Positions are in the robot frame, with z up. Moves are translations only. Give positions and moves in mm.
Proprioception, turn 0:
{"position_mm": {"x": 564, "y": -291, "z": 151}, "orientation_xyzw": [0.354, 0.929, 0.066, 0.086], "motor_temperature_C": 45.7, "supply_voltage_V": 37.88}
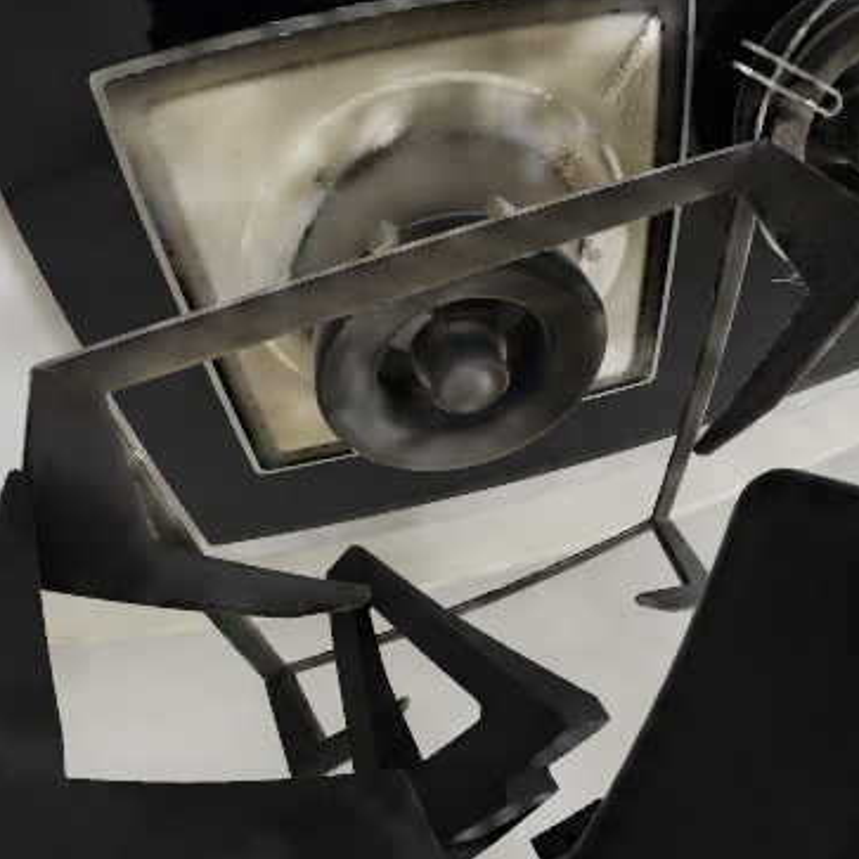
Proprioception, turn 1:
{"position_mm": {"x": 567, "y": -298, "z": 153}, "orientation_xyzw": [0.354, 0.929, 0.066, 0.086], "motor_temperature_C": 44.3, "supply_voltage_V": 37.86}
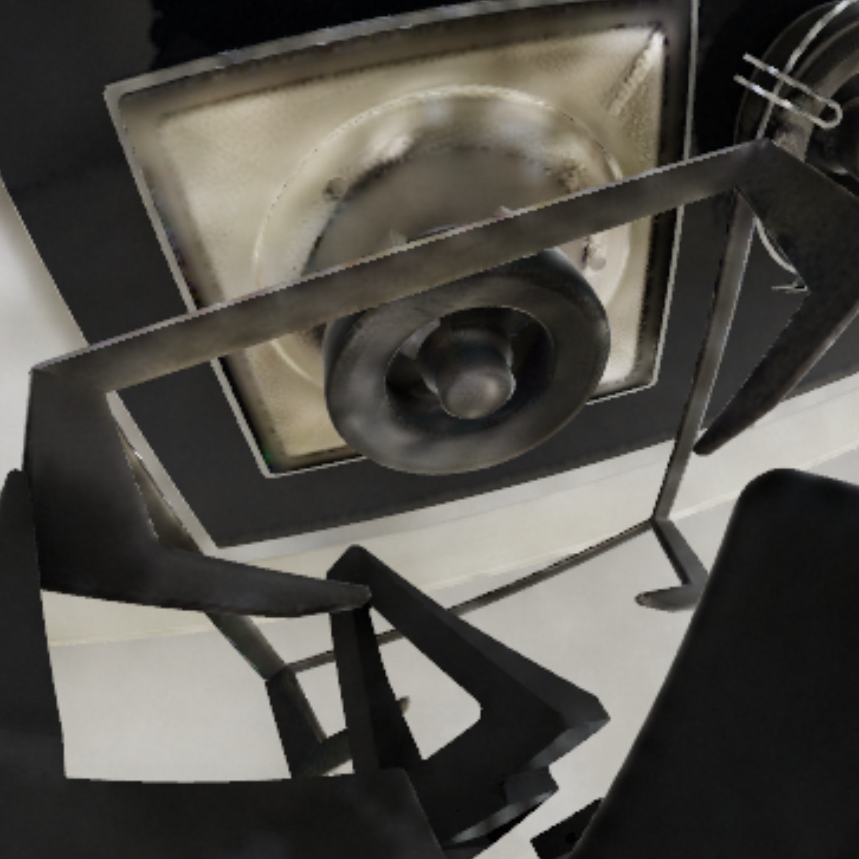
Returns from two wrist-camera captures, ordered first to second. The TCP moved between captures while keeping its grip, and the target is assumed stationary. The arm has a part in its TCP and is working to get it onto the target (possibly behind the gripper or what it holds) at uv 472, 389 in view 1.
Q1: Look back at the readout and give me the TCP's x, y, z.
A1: {"x": 567, "y": -298, "z": 153}

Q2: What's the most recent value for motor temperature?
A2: 44.3 C

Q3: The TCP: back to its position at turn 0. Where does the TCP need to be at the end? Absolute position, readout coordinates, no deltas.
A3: {"x": 564, "y": -291, "z": 151}
